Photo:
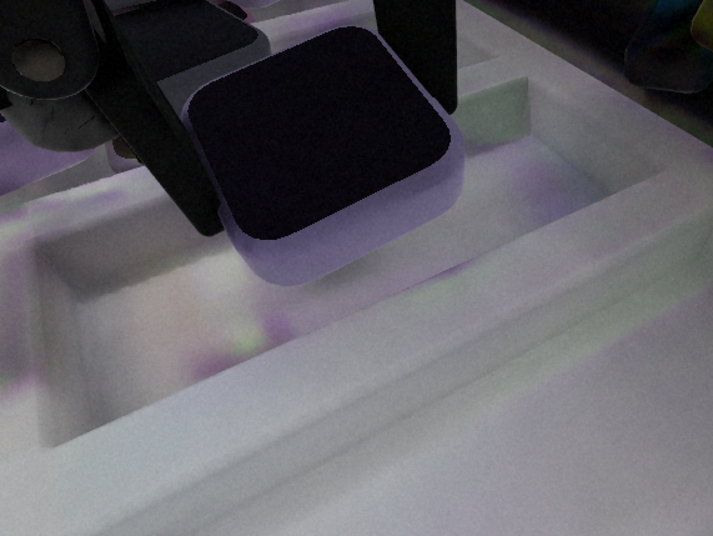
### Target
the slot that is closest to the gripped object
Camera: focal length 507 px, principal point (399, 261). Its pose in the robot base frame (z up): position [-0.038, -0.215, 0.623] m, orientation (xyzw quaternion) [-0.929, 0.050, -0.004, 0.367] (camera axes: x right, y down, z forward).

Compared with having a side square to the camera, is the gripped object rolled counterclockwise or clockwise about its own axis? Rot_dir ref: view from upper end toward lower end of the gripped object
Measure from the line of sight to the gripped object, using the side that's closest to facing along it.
counterclockwise
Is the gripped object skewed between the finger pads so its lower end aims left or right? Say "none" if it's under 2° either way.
none
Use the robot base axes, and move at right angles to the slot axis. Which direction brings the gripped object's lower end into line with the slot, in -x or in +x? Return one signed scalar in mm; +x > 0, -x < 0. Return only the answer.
7.1
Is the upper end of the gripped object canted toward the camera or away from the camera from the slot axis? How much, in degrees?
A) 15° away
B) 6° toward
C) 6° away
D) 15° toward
D
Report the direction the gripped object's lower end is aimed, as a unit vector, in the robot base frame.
[0.09, 0.26, -0.96]
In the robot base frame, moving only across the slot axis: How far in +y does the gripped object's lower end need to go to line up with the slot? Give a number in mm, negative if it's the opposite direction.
-3.6
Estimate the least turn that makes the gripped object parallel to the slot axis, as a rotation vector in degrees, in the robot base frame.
[-15, 5, 0]
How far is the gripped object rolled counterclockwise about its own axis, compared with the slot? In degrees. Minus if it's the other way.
-2
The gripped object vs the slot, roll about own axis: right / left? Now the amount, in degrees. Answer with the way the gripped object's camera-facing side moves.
2° left
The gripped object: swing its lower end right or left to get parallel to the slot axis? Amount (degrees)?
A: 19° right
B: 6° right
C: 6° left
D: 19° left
C
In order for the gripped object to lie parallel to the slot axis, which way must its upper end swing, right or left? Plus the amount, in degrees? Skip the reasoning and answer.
6° right
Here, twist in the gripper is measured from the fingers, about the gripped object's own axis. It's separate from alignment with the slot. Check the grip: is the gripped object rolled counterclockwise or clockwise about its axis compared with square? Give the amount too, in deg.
1° clockwise
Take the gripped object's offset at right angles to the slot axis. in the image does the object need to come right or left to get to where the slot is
right
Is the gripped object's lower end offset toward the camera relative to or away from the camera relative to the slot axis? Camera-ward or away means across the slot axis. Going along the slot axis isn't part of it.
away
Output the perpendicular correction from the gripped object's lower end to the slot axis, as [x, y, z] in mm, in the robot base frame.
[7.1, -3.6, 0.0]
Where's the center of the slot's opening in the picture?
(366, 204)
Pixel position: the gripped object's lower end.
(330, 170)
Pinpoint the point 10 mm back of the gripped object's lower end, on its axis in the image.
(319, 140)
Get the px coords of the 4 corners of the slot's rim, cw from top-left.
(29, 245), (530, 78), (670, 168), (45, 450)
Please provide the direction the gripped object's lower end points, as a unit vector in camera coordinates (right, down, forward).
[0.09, 0.46, 0.88]
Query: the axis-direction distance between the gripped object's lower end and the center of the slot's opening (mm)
7.5
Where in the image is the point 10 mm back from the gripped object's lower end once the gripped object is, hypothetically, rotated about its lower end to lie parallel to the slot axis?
(323, 131)
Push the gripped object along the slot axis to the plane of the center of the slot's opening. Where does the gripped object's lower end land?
(334, 197)
